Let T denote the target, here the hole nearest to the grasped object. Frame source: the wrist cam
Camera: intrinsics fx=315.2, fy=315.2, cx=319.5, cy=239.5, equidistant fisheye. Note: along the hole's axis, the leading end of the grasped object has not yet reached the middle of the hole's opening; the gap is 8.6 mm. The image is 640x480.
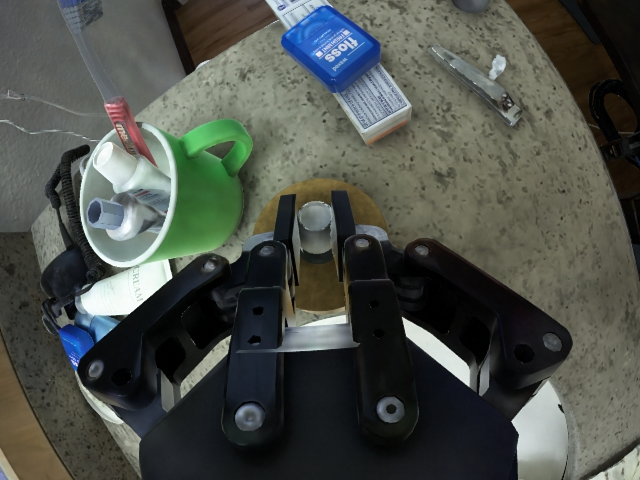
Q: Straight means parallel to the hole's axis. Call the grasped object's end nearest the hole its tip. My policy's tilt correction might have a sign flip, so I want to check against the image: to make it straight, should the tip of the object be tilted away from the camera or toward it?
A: The tip should be tilted away from the camera.
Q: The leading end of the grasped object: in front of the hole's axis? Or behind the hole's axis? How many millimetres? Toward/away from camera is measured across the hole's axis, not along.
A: In front, 1 mm
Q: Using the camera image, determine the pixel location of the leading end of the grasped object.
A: (317, 236)
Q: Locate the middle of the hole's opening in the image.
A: (318, 240)
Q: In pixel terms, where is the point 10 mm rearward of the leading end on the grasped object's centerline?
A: (316, 226)
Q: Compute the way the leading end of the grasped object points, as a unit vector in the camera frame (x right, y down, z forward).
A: [0.04, 0.44, 0.89]
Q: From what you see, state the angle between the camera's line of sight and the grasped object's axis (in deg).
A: 27 degrees
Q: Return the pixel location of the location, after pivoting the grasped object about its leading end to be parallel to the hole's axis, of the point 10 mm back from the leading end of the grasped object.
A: (315, 230)
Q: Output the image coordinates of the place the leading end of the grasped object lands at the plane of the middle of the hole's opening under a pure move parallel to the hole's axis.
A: (318, 241)
